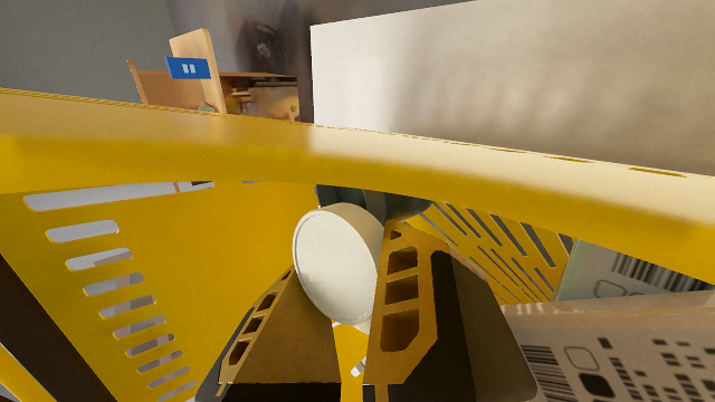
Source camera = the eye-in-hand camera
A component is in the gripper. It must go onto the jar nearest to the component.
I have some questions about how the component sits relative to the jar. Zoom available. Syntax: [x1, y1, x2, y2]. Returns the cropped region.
[250, 100, 550, 400]
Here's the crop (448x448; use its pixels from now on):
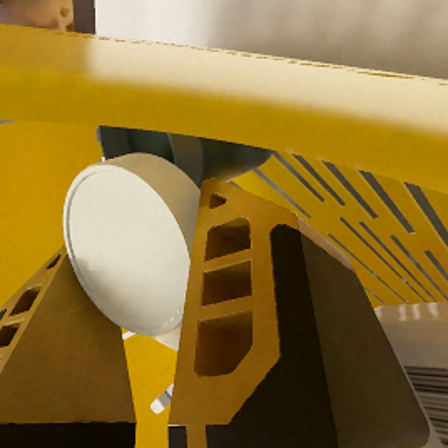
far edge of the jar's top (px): (107, 167)
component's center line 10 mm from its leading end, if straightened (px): (125, 246)
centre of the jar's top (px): (133, 150)
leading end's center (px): (150, 233)
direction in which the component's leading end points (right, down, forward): [0.62, -0.18, 0.77]
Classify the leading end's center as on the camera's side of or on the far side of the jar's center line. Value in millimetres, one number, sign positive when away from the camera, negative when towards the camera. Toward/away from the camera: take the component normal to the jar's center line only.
-4.1
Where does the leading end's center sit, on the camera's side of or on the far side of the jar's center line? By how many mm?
4.1 mm to the camera's side
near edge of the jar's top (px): (168, 127)
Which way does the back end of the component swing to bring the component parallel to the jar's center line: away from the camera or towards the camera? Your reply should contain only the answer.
away
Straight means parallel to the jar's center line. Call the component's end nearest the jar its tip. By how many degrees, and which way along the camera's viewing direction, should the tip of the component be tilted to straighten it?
15° toward the camera
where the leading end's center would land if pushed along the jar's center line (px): (170, 222)
